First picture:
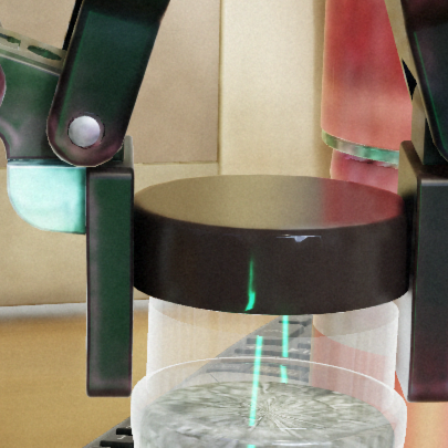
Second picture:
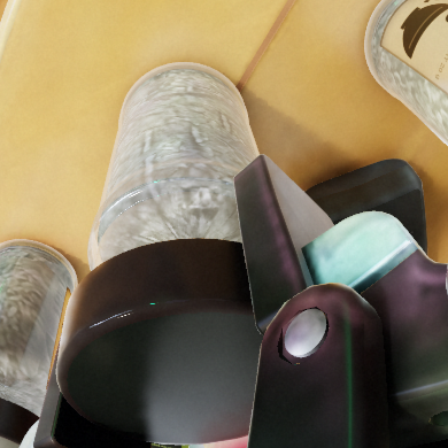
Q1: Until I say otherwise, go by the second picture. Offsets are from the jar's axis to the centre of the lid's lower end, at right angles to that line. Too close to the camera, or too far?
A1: Too close.
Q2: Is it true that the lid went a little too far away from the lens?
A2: No
